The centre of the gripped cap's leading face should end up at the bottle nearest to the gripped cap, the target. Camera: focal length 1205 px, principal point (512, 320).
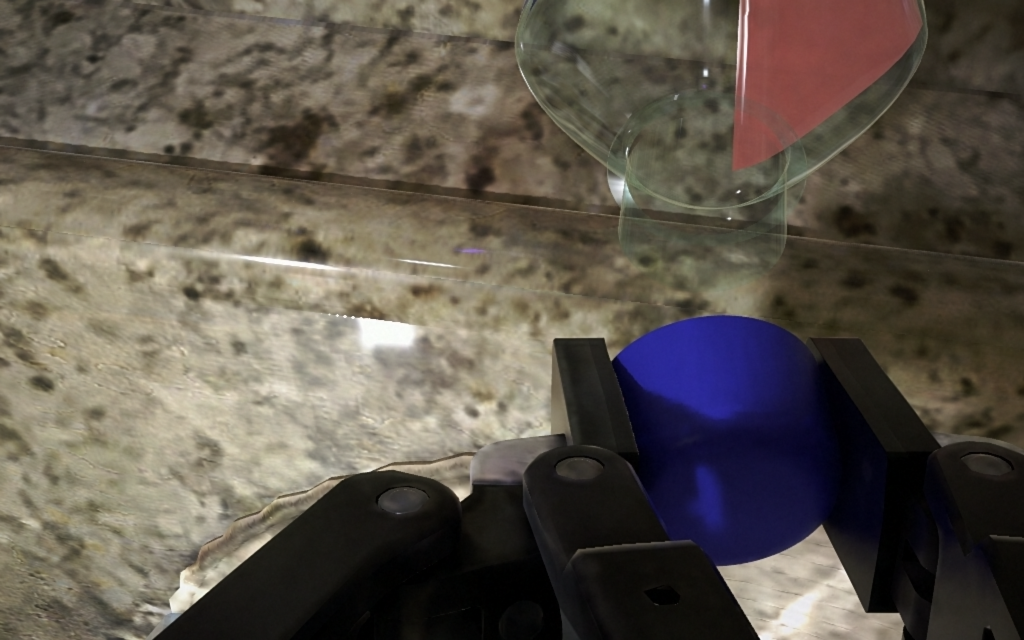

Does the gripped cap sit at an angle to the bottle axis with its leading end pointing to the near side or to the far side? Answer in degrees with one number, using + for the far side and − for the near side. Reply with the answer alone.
4
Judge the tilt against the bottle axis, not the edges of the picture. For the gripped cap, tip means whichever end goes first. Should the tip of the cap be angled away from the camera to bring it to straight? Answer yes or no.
no
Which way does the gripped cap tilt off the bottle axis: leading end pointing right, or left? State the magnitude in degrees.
10° left
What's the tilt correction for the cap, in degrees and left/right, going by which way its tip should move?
10° right
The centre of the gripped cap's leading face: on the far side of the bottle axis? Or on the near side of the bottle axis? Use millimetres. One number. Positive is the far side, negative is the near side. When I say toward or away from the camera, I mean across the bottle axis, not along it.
3.2
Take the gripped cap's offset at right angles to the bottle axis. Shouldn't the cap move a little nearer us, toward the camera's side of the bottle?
Yes
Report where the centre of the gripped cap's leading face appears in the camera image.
(706, 394)
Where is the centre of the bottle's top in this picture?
(701, 235)
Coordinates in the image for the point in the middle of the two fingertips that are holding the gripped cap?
(700, 399)
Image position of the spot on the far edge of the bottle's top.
(698, 292)
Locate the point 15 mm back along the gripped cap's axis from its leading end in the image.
(723, 479)
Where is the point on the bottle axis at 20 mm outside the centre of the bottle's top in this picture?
(694, 334)
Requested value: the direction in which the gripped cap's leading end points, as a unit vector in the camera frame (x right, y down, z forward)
[-0.03, -0.69, 0.72]
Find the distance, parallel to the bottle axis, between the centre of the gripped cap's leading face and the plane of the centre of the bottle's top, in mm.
28.2 mm
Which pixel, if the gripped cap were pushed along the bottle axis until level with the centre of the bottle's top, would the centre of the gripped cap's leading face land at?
(714, 251)
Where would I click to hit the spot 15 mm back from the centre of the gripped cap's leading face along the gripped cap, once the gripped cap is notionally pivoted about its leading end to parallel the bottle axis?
(701, 484)
